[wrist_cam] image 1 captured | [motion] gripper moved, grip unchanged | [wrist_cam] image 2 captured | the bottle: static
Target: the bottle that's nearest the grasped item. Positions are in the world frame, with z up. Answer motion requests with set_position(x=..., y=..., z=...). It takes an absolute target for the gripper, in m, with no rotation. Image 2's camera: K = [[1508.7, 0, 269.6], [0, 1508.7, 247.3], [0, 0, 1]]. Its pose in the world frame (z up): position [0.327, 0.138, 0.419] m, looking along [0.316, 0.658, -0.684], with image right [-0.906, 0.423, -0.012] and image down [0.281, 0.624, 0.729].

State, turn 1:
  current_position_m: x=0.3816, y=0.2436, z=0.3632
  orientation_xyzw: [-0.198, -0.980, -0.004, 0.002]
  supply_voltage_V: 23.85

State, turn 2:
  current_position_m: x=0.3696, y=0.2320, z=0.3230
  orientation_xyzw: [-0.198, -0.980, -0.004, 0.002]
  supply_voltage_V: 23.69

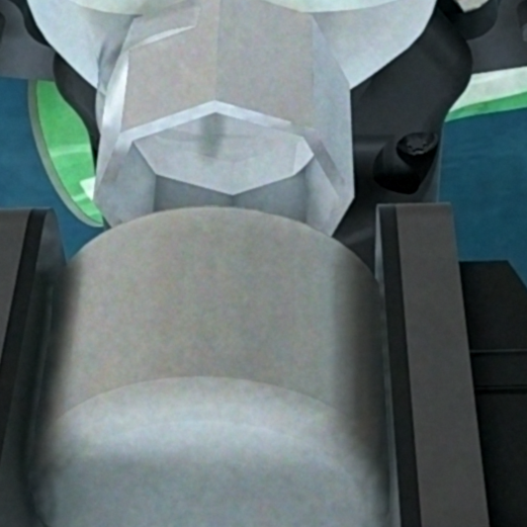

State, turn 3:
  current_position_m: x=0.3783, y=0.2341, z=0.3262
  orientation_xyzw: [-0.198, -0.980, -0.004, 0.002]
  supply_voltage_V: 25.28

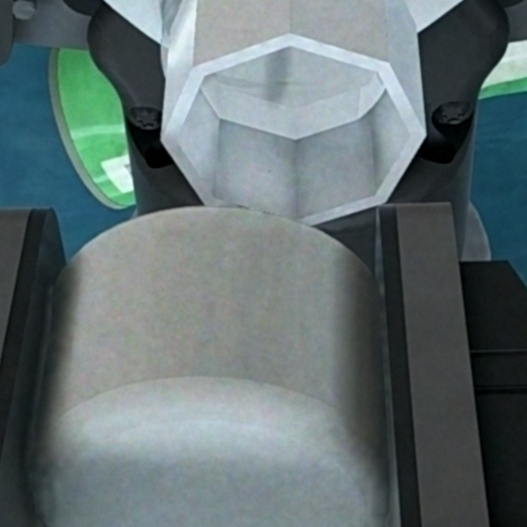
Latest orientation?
[-0.198, -0.980, -0.004, 0.002]
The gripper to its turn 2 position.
set_position(x=0.3696, y=0.2320, z=0.3230)
